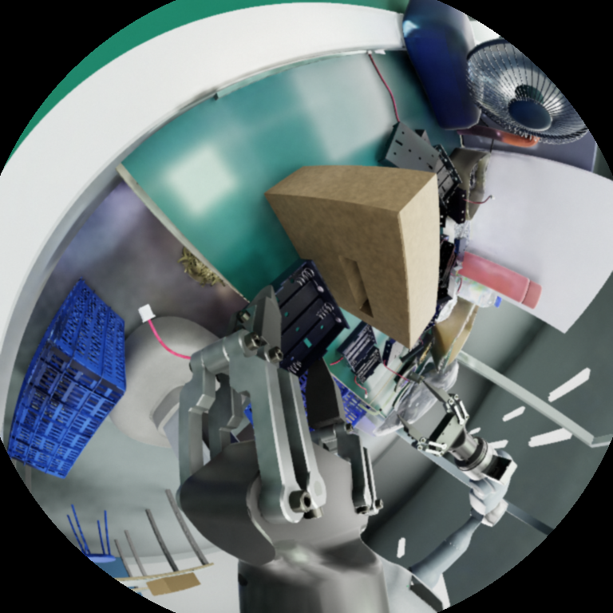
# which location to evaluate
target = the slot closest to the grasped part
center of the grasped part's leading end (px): (327, 294)
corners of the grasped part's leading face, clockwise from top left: (299, 257), (313, 258), (351, 327), (337, 322)
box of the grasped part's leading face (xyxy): [299, 257, 351, 327]
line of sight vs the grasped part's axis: 67 degrees
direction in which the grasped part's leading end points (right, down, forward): [0.67, -0.68, 0.30]
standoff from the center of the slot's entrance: 1.89 cm
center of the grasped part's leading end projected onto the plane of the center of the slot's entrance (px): (344, 276)

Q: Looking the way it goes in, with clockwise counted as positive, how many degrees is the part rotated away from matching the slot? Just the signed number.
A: -13

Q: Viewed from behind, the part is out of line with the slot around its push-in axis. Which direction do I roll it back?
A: Clockwise

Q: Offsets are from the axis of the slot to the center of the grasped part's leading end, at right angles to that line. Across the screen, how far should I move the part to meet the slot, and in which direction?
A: 13.4 mm to the right

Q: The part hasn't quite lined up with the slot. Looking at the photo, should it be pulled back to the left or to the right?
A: It should be pulled back to the right.

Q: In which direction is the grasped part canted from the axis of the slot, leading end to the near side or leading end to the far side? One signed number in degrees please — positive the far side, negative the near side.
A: 6

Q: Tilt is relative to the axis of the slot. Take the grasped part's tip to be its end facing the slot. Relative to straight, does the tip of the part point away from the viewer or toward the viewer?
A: away
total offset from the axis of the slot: 1.34 cm
